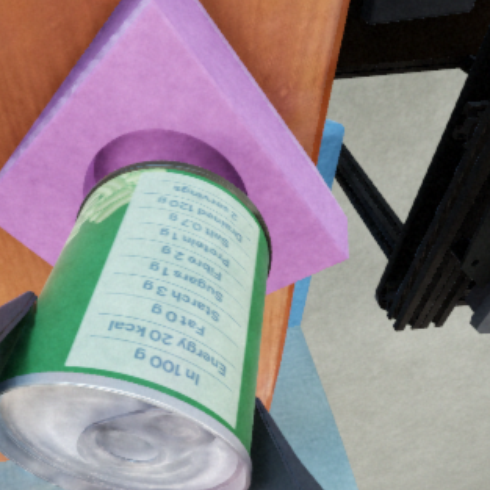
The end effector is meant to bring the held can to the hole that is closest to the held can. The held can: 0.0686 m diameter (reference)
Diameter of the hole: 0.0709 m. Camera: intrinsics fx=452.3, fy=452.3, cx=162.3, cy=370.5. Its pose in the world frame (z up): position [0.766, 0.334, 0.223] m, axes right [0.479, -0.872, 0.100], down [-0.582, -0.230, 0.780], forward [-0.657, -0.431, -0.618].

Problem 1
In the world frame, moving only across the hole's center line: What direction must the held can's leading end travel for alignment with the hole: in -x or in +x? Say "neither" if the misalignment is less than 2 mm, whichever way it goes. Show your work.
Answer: Move right ≈ -6.8 mm, along [0.26, -0.93, 0.26]
Move away from the camera ≈ 15.1 mm, along [-0.94, -0.30, -0.16]
x: -6.8 × 0.26 + 15.1 × -0.94 = -16.0 mm
=> -x
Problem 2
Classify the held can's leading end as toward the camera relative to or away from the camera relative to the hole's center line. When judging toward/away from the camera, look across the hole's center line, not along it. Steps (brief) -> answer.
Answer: Leading end at [171, 253], hole at [164, 212]
Gap along the axis ≈ 38.1 mm
Pushed straight in, it lands at [189, 187]
Its miss has a component of 31.2 px toward the camera
Scale that way ≈ 2.07 px/mm
Offset = 31.2 / 2.07 = 15.1 mm
=> Toward
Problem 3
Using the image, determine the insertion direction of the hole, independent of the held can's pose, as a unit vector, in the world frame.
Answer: [0.23, -0.20, -0.95]
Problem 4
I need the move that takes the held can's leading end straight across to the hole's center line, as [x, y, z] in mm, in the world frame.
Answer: [-15.9, 1.7, -4.2]
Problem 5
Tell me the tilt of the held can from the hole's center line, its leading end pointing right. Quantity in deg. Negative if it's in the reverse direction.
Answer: +1
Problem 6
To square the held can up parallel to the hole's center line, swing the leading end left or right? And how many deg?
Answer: Left, 1°
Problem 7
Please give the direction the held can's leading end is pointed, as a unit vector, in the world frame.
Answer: [0.19, -0.23, -0.95]
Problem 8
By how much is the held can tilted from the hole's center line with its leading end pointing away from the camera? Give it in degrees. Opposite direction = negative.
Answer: +2
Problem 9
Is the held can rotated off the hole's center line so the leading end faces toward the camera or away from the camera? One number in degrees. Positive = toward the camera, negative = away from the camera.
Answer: -2
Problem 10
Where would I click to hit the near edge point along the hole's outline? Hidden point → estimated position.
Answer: [185, 133]
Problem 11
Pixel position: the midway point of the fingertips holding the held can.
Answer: [145, 366]
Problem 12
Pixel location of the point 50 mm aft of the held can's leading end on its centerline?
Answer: [139, 367]
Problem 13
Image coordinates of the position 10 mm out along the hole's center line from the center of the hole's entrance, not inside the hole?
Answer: [160, 228]
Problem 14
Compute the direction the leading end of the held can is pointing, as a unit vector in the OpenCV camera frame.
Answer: [0.20, -0.80, 0.56]
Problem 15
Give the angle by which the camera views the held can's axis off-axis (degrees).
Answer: 41°
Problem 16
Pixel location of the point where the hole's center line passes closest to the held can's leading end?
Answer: [145, 277]
